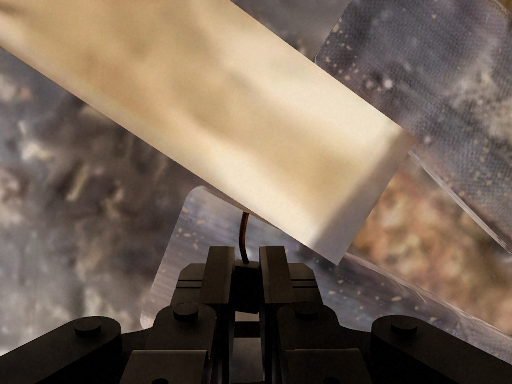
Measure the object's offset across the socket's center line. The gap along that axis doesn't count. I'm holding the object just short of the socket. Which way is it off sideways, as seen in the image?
Right.
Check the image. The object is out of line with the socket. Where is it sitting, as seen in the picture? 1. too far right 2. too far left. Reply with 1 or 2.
1
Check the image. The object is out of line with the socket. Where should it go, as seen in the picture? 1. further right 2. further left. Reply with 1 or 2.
2
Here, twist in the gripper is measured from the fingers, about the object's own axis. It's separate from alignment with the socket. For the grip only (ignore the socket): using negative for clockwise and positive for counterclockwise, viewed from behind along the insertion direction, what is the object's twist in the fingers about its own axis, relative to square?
-18.1°
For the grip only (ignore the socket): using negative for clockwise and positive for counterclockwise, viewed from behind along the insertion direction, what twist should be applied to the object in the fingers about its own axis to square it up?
18.1°
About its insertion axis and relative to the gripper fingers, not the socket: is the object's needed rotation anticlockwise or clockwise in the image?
anticlockwise
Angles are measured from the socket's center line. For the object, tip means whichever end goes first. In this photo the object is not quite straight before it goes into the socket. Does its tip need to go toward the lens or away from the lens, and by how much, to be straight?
Away from the lens, 5.2°
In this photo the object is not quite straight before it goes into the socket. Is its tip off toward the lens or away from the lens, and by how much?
Toward the lens, 5.2°
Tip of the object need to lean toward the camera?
No
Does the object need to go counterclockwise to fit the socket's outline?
Yes
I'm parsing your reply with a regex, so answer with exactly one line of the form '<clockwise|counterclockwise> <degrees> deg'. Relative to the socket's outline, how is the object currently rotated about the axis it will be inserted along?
clockwise 17.1 deg
